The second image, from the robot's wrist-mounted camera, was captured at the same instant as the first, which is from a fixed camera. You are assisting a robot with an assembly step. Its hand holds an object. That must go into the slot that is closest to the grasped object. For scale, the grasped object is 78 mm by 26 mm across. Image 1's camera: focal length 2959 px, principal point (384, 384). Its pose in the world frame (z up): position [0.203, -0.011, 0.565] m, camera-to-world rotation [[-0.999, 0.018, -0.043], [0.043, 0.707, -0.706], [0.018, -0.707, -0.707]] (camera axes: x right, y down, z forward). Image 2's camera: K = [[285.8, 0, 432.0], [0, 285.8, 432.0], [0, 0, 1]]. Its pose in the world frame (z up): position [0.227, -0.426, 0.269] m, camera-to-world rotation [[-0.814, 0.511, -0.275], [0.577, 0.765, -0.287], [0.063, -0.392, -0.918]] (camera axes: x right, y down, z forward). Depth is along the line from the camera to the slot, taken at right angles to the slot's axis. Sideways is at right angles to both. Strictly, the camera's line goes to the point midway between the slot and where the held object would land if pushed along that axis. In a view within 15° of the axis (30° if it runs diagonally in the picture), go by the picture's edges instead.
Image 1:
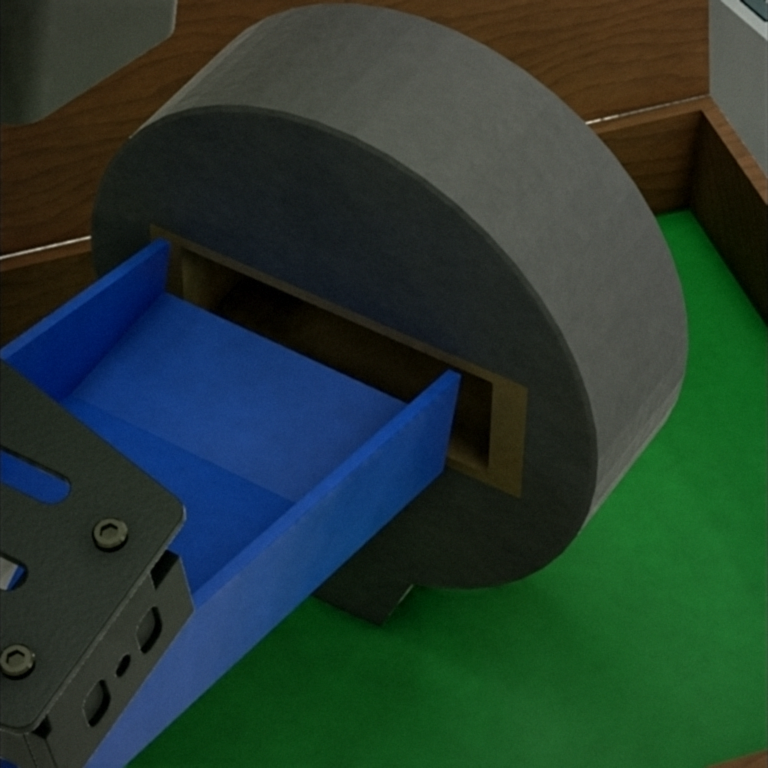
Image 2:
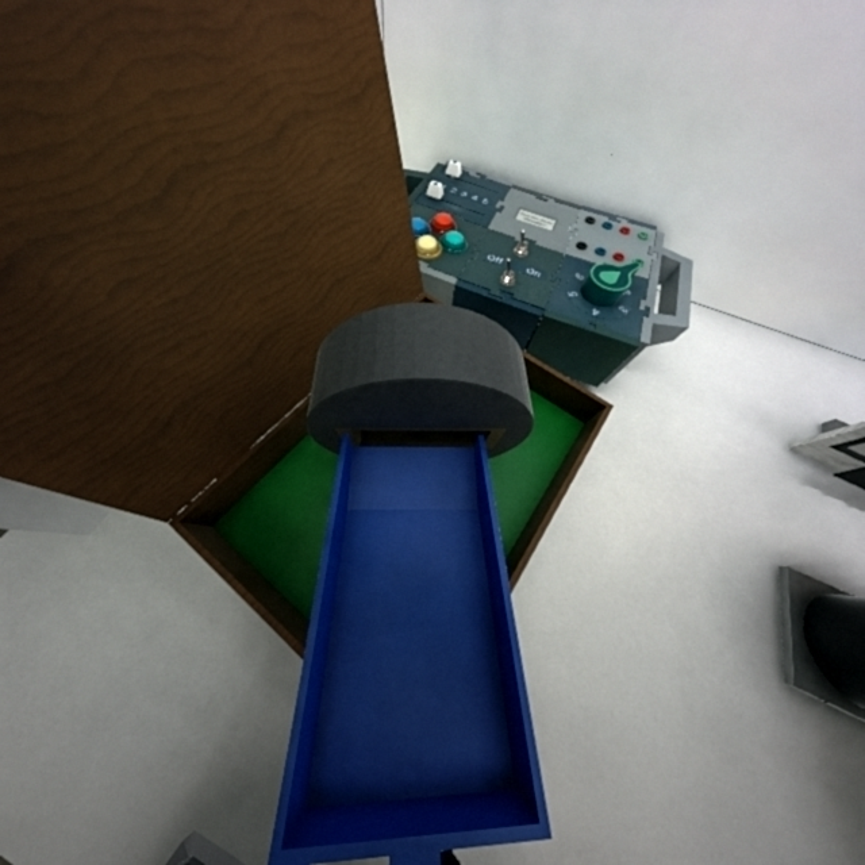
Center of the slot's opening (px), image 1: (333, 359)
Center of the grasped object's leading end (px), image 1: (299, 353)
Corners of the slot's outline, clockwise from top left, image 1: (181, 246), (493, 382), (488, 474), (185, 338)
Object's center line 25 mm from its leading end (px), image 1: (237, 403)
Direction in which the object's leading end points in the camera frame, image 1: [0.51, -0.43, 0.75]
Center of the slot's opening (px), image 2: (421, 439)
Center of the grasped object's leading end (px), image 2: (414, 446)
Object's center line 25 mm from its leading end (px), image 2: (414, 485)
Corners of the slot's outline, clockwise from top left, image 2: (351, 430), (491, 430), (481, 447), (359, 447)
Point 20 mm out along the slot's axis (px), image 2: (421, 471)
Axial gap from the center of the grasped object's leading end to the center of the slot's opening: 7 mm
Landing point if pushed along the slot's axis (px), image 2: (414, 436)
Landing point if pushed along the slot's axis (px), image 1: (315, 335)

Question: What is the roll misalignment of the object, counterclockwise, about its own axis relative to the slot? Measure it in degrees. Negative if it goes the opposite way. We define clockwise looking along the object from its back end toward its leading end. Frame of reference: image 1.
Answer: -1

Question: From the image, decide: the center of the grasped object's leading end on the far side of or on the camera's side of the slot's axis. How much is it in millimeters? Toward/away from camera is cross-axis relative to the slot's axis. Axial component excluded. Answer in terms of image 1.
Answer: 2 mm to the camera's side

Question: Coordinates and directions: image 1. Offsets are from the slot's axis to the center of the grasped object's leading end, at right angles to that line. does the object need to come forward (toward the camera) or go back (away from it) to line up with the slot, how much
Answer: back, 2 mm

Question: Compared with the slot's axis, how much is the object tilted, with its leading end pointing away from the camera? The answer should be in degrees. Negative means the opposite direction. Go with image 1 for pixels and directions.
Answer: 11

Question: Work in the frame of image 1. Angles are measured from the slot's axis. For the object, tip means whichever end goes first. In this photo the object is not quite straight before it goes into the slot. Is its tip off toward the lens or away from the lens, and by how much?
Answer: Away from the lens, 11°
